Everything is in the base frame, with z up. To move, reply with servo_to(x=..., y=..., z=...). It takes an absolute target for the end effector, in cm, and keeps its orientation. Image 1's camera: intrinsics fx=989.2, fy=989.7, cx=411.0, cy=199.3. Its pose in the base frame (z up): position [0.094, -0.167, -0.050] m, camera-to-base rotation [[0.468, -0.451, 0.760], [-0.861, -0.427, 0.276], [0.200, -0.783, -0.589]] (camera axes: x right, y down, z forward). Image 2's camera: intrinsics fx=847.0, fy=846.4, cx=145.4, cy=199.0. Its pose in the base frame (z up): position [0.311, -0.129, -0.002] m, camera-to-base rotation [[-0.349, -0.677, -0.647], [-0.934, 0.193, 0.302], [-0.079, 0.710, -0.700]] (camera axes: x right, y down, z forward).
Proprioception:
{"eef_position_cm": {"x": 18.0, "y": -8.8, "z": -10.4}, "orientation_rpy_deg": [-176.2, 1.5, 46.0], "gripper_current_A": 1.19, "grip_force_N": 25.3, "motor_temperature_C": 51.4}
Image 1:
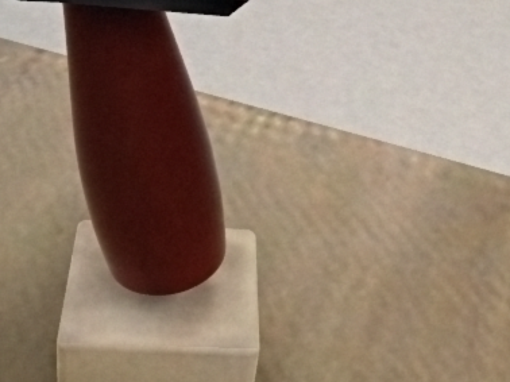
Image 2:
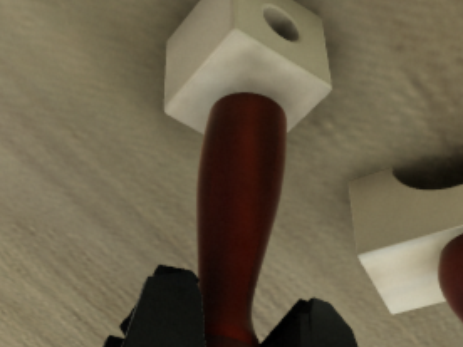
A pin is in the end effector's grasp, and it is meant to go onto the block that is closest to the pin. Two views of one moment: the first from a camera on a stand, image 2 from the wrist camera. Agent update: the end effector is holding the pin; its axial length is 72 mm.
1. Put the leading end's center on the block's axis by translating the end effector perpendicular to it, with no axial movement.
servo_to(x=18.0, y=-8.8, z=-10.4)
